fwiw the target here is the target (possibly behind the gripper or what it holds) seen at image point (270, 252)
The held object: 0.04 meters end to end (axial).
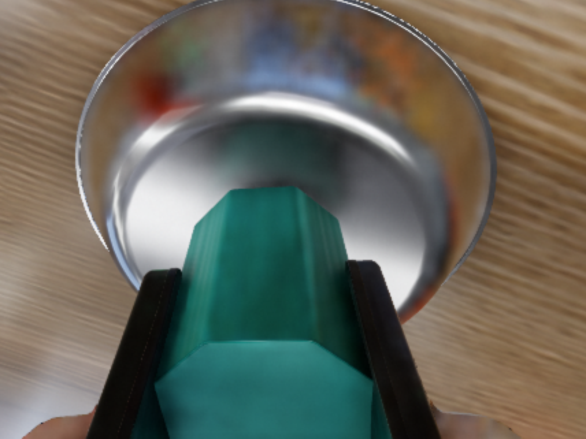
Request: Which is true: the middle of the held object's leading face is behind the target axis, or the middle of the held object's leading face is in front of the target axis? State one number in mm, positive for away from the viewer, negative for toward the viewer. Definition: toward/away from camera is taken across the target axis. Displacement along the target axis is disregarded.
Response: -5.0

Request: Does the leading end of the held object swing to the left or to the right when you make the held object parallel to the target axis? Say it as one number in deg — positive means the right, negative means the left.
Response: 3

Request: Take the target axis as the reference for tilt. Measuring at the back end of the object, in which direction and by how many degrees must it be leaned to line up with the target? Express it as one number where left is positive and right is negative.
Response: +3°

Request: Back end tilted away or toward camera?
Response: toward

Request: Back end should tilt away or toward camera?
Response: away

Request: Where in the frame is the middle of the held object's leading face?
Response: [267, 246]

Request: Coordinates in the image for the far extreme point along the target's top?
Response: [262, 358]

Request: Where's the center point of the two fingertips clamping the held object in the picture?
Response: [265, 291]

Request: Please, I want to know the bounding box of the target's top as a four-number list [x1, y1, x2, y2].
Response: [111, 102, 445, 359]

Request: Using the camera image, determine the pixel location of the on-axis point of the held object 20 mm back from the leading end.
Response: [266, 311]

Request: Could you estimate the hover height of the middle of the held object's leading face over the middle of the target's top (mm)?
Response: 3.0

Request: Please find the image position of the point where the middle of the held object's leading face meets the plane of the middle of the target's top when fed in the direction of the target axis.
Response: [267, 237]
